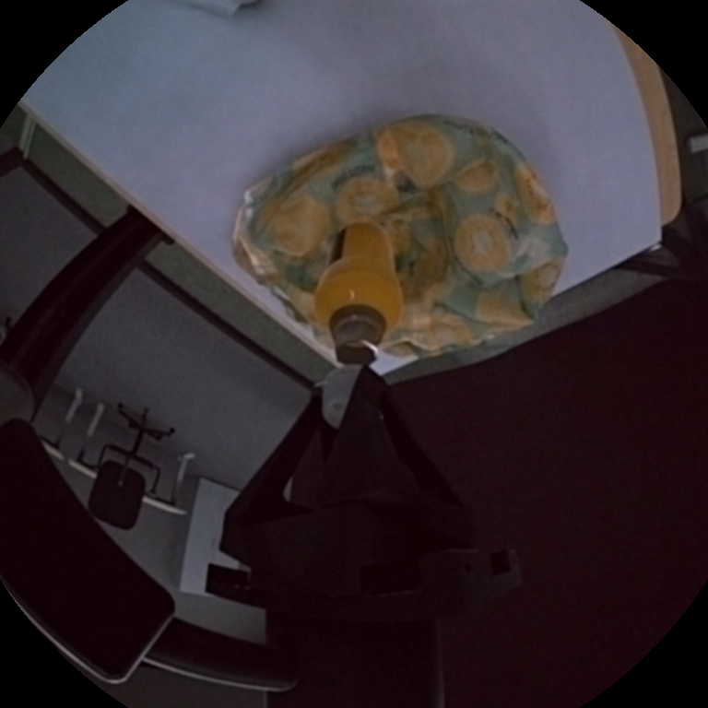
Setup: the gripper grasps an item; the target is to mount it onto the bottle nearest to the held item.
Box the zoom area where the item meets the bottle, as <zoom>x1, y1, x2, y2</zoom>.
<zoom>300, 300, 410, 410</zoom>
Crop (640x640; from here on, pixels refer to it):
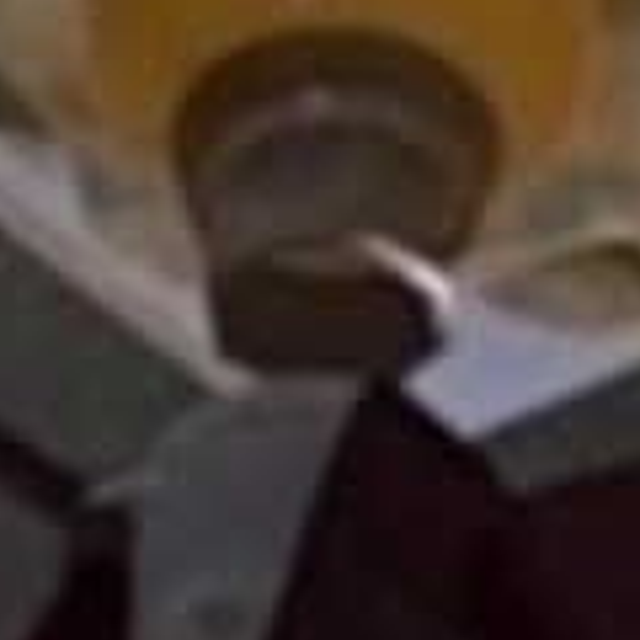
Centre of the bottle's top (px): [327, 321]
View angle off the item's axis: 47°
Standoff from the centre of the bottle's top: 21 mm
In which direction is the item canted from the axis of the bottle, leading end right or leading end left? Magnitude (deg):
Left, 1°
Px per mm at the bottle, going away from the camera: 6.6
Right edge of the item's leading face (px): [486, 507]
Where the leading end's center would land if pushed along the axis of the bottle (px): [323, 323]
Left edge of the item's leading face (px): [143, 493]
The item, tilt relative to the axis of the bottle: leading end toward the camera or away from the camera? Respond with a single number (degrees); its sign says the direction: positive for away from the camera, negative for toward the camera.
9
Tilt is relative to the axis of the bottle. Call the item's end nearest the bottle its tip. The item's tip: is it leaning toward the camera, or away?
away
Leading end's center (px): [315, 501]
